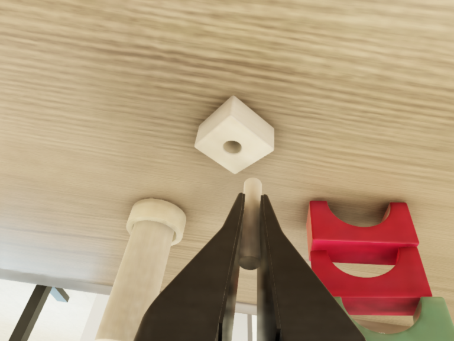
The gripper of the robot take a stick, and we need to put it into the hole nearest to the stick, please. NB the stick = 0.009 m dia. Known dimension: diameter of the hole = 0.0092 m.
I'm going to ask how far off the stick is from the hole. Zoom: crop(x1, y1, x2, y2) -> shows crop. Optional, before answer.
crop(180, 110, 310, 240)
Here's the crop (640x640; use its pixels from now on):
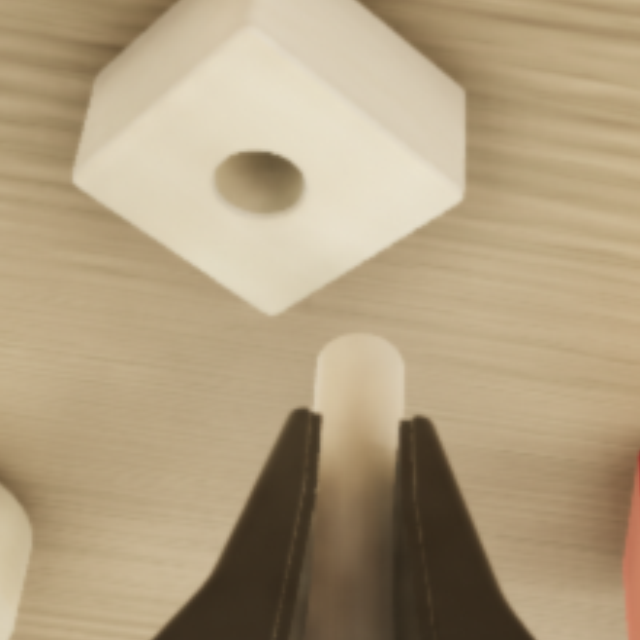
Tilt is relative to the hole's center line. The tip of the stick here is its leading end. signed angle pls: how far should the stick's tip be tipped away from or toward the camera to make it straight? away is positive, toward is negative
-11°
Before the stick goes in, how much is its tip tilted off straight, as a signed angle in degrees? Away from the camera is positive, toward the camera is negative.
+11°
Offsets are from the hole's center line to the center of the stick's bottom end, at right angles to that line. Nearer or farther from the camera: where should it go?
nearer
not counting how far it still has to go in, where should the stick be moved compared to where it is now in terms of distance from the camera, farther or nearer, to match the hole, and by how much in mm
nearer, 14.3 mm
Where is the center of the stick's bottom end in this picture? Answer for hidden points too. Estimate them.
(360,364)
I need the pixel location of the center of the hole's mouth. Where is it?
(258,188)
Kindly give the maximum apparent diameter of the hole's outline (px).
93 px
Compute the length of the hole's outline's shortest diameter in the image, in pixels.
66 px
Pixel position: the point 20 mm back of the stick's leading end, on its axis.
(354,501)
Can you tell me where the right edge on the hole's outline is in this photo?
(305,192)
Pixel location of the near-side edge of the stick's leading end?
(364,331)
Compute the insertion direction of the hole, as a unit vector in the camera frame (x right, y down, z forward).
[0.10, -0.75, 0.66]
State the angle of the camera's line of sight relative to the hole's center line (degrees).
45°
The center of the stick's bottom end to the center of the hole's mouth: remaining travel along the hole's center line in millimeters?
10.0 mm
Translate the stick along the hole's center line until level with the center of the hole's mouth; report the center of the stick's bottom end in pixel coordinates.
(365,292)
